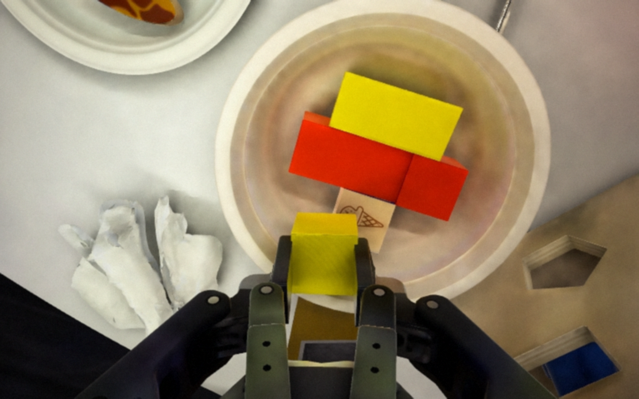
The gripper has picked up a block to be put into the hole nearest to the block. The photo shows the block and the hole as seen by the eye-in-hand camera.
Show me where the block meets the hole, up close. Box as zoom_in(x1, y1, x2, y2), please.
zoom_in(200, 159, 440, 399)
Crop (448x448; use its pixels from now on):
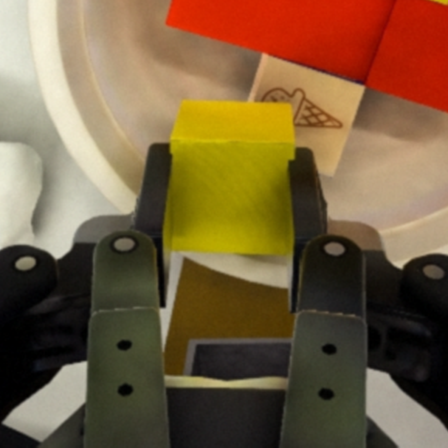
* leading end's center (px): (232, 225)
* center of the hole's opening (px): (245, 381)
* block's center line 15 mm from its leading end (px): (233, 173)
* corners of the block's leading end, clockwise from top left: (181, 199), (286, 202), (290, 256), (169, 251)
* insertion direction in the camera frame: [0.07, 0.93, 0.35]
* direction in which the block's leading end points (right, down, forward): [-0.02, 0.96, 0.29]
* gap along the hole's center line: 47.9 mm
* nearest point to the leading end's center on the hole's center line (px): (233, 234)
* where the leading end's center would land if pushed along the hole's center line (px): (243, 371)
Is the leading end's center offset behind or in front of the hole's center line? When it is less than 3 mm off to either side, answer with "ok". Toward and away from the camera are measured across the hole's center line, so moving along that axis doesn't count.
behind
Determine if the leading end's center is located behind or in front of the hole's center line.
behind
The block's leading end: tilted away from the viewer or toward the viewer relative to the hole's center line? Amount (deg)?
toward, 3°
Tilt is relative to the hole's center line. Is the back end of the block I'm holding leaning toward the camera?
No.
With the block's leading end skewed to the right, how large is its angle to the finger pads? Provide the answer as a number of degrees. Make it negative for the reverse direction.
0
